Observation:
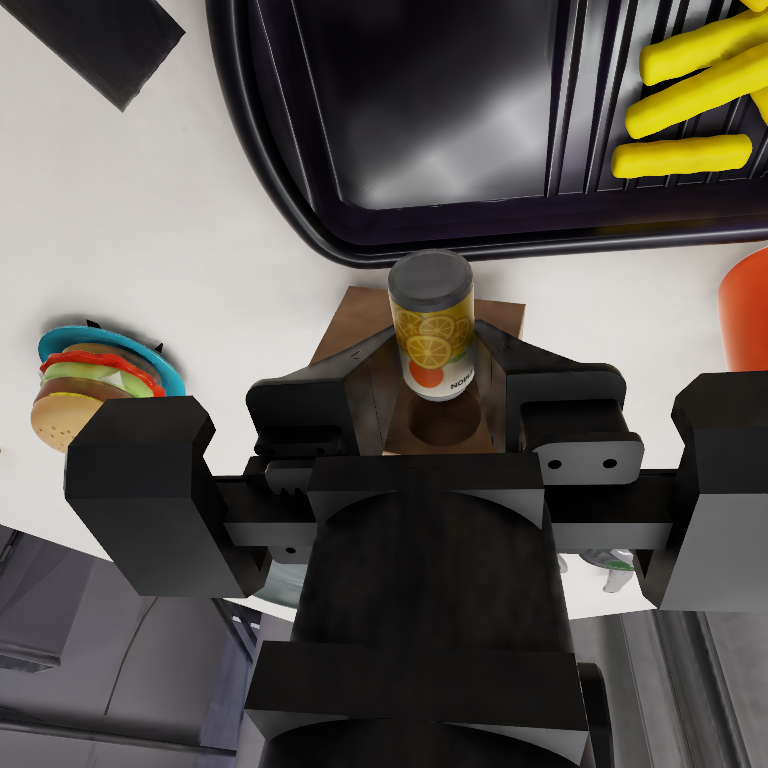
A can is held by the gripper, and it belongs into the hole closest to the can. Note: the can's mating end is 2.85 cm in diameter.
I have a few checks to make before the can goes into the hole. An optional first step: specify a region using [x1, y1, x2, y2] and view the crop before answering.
[310, 190, 640, 520]
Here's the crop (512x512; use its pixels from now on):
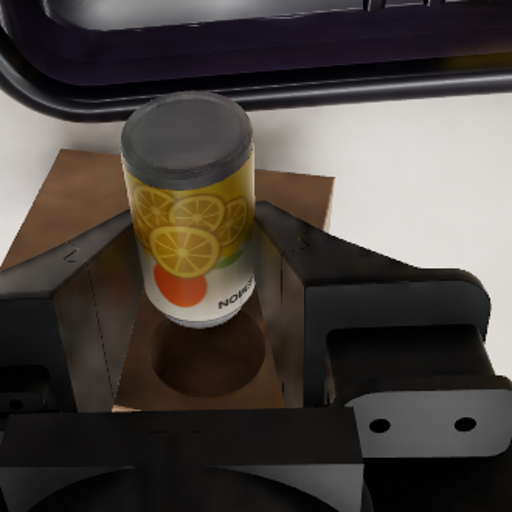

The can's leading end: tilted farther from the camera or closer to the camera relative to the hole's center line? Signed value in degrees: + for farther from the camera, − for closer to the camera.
0

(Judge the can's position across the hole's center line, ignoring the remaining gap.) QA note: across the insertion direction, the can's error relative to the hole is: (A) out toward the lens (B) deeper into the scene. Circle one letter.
A

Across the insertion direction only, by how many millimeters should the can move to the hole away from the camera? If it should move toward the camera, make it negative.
+3.8 mm

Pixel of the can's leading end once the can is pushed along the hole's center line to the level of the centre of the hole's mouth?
(206, 358)

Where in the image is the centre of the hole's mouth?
(206, 347)

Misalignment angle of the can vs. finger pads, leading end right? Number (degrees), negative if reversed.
-1

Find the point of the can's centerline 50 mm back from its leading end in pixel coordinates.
(185, 141)

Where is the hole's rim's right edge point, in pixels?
(266, 343)

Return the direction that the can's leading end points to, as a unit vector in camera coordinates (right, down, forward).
[0.15, 0.63, 0.76]

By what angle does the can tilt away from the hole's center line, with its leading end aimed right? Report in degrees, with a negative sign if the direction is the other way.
1

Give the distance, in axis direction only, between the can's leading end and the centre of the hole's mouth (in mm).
29.6 mm

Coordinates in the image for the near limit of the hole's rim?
(210, 397)
